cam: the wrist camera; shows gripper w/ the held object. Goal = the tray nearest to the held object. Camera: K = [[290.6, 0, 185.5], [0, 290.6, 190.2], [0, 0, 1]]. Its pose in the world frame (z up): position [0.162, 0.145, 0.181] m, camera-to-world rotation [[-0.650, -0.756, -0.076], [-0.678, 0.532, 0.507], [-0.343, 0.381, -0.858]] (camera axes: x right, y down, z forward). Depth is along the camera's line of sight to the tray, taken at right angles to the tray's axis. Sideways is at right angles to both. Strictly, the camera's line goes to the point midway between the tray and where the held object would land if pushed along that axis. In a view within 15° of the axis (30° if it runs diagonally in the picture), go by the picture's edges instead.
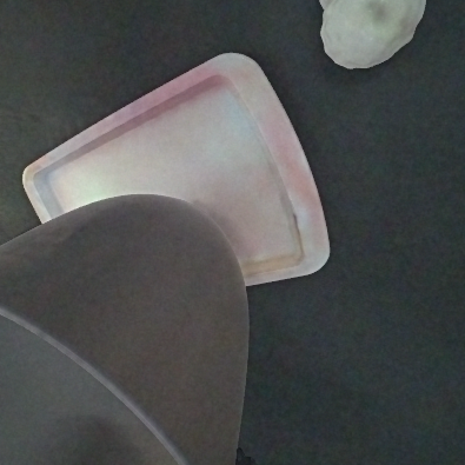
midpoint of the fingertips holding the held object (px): (230, 450)
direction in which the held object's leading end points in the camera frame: [0.37, -0.38, 0.85]
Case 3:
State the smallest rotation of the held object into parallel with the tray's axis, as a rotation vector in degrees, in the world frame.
[1, -1, 0]
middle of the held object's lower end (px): (173, 250)
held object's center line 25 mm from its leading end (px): (156, 275)
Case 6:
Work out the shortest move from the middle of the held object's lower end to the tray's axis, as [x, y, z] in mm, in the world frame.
[25.4, 16.9, 0.0]
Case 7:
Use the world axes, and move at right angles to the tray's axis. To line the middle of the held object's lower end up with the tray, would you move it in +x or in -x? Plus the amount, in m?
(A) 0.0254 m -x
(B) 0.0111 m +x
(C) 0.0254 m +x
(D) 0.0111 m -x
C
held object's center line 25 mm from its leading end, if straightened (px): (157, 275)
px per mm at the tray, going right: 1.3
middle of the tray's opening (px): (150, 215)
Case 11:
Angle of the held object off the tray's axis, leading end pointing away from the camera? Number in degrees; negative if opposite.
-1
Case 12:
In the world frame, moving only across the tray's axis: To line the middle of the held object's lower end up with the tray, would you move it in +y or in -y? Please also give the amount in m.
0.0169 m +y
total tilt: 2°
